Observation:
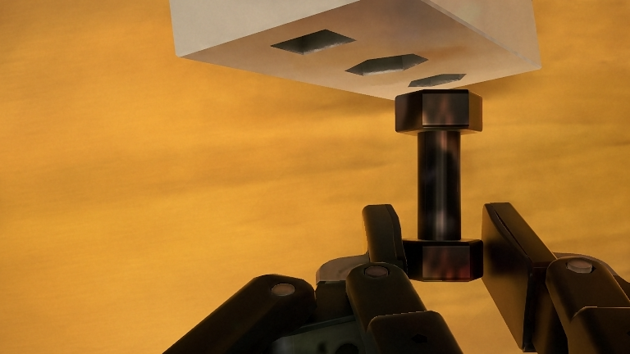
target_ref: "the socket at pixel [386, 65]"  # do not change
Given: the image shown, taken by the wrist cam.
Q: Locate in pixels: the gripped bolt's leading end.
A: (438, 93)

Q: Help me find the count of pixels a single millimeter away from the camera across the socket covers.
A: 0.8

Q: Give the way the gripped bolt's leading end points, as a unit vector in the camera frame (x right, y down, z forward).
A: [0.00, -1.00, 0.03]

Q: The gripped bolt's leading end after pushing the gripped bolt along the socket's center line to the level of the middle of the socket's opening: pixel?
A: (433, 53)

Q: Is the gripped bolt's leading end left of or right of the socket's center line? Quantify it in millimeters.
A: right, 12.6 mm

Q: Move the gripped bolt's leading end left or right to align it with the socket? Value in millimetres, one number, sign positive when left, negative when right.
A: 12.6

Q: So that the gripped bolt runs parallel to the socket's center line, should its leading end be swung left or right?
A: left

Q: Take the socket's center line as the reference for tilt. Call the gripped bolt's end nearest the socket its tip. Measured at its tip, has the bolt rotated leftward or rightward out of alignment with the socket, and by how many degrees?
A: Rightward, 8°

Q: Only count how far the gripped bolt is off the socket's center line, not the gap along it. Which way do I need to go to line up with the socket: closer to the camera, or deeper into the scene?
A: Deeper into the scene.

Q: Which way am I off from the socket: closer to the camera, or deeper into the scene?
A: Closer to the camera.
